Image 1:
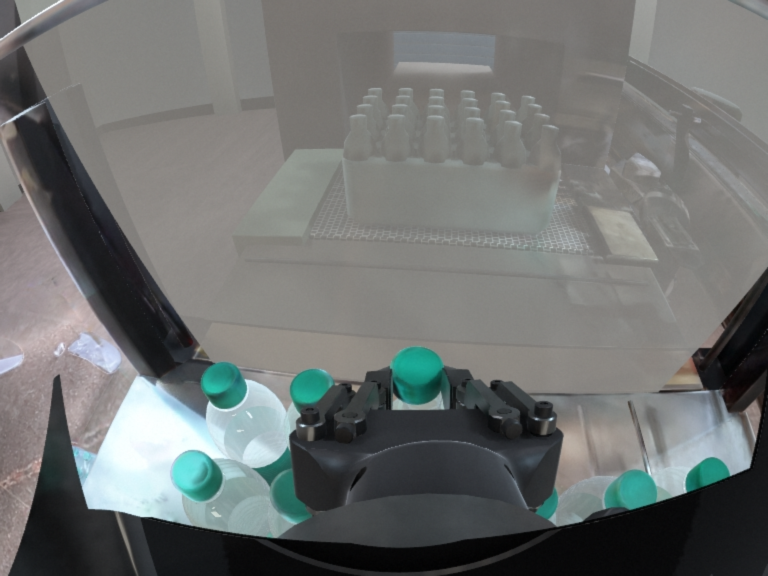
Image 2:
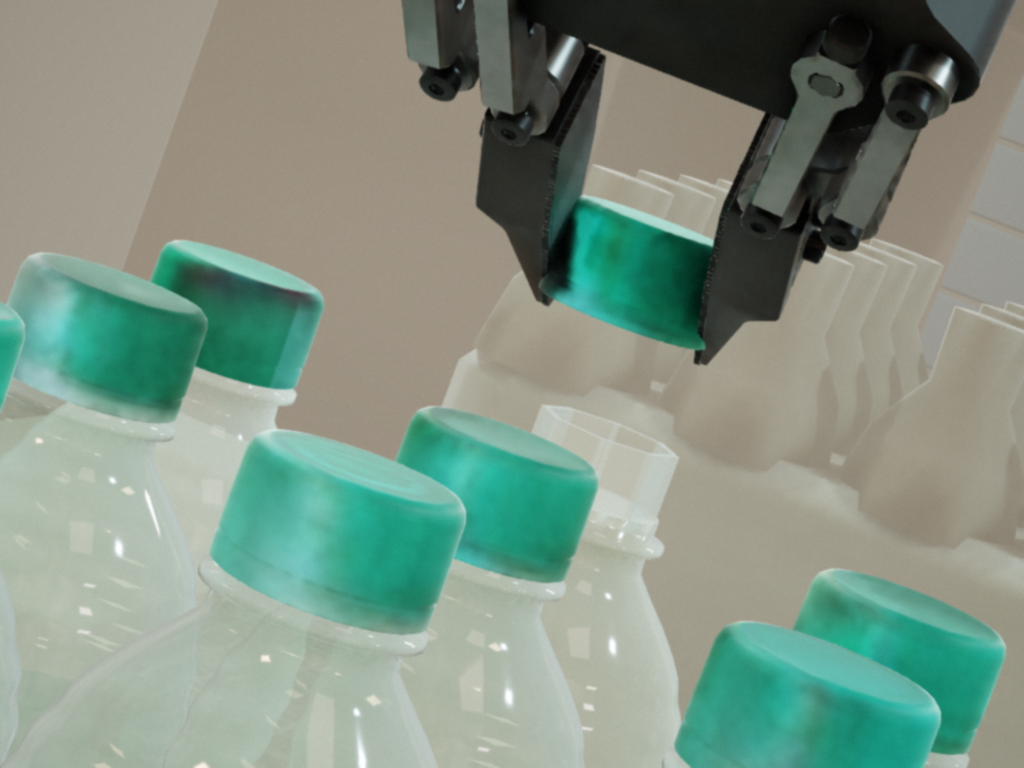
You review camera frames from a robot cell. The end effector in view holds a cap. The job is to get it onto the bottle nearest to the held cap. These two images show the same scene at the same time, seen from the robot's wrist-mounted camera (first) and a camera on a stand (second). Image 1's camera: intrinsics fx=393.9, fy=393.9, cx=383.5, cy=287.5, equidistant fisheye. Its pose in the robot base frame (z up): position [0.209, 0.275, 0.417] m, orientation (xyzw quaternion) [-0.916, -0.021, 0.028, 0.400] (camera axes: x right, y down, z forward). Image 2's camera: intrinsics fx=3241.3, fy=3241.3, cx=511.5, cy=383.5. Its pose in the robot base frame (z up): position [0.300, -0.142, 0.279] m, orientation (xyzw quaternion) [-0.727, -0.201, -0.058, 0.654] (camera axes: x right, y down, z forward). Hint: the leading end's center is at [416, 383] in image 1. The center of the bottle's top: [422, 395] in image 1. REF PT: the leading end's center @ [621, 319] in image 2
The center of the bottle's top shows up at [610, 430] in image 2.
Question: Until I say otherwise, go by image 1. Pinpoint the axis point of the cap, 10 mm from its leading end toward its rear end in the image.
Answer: [416, 373]
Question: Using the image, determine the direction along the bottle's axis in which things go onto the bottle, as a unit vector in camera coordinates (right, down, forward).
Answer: [0.03, 0.73, 0.68]
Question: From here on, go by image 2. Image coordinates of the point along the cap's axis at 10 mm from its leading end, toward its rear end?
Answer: [641, 264]
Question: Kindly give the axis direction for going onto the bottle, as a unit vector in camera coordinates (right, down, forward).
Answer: [-0.35, 0.93, 0.14]
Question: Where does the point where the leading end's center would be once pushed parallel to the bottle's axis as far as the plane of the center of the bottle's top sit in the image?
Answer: [582, 422]
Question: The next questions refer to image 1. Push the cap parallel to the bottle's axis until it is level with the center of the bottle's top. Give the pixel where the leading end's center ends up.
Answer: [415, 399]
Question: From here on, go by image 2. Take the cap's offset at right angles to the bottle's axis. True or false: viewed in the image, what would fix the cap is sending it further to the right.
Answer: True
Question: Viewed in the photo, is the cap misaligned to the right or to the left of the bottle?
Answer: Left
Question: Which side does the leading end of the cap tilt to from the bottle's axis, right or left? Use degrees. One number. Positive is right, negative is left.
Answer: 0
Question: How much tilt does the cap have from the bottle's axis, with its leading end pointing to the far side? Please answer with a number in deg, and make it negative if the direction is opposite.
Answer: 0
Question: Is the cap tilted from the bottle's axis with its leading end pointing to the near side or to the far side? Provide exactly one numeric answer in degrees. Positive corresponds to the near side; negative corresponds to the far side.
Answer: 0
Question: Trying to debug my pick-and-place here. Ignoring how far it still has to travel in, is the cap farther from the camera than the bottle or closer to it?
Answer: Closer
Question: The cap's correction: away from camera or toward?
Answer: Away from the camera.
